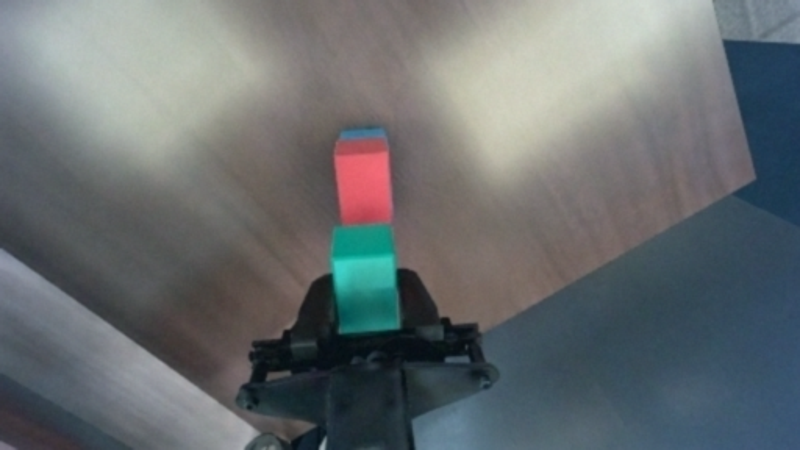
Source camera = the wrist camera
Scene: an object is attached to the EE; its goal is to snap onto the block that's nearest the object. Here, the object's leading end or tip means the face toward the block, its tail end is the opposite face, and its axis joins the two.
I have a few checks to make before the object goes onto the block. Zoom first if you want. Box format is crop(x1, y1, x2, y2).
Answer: crop(200, 80, 500, 380)
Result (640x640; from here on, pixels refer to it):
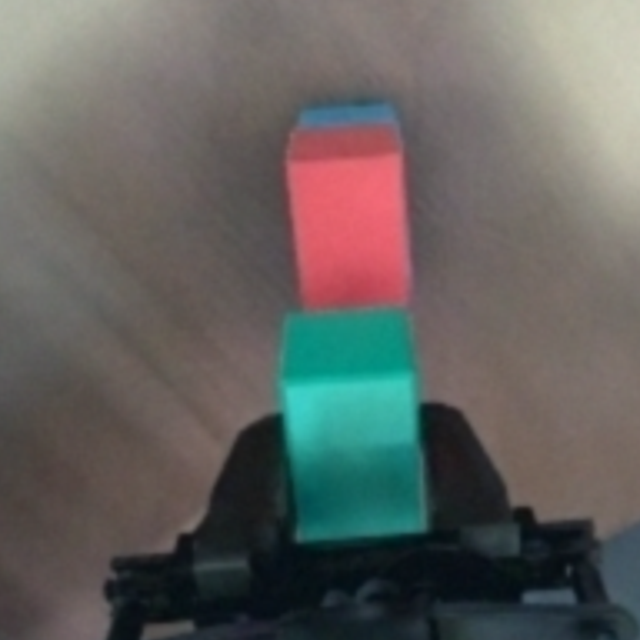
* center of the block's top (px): [353, 268]
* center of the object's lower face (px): [354, 405]
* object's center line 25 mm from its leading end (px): [356, 472]
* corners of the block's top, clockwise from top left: [283, 160], [403, 153], [414, 363], [308, 371]
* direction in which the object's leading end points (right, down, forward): [-0.09, -0.53, 0.84]
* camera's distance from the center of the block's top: 22.3 cm
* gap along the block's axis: 17.8 mm
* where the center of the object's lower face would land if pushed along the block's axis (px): [354, 369]
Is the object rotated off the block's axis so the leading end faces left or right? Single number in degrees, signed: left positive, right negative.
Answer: 0
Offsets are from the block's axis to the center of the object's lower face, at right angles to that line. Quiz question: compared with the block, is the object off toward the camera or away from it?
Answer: Away from it
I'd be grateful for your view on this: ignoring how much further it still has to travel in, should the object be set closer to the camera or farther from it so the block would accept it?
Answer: closer
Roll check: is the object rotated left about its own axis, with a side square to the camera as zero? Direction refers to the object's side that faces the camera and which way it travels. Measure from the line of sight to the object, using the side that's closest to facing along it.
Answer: yes
